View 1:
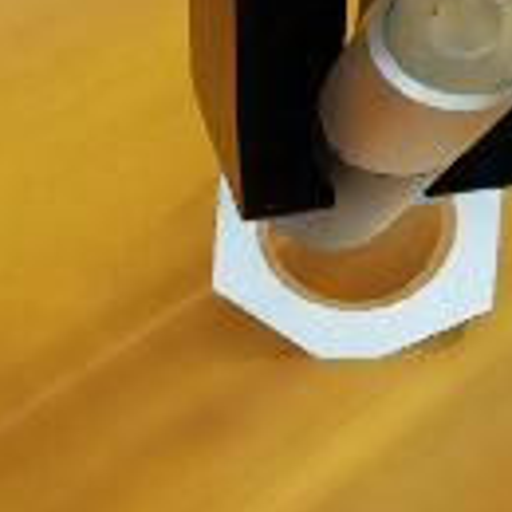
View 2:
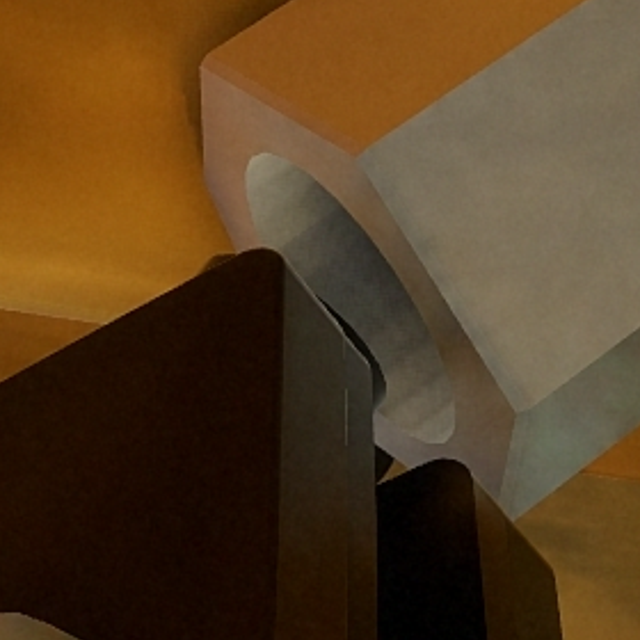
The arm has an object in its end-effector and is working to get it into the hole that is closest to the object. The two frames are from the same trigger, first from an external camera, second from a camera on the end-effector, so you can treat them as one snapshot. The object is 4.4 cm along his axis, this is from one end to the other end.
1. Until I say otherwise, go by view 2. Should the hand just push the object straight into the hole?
No. Swing the object's rear end 17 degrees toward the top of the picture and 6 degrees further from the camera, pivoting on its leading end. Shift the object 3.2 mm further from the camera. Then slide it straight in.
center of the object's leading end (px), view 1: (328, 195)
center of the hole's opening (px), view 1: (354, 222)
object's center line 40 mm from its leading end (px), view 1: (451, 43)
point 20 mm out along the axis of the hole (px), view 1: (357, 233)
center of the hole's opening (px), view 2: (347, 300)
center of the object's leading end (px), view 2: (297, 327)
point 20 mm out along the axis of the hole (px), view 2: (1, 543)
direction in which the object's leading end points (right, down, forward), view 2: [0.55, -0.71, 0.44]
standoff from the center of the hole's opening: 3.8 mm
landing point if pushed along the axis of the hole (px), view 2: (361, 282)
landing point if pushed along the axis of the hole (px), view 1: (329, 193)

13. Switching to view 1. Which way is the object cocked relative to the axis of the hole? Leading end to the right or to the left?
left

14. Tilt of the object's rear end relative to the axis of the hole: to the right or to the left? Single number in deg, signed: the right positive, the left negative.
+10
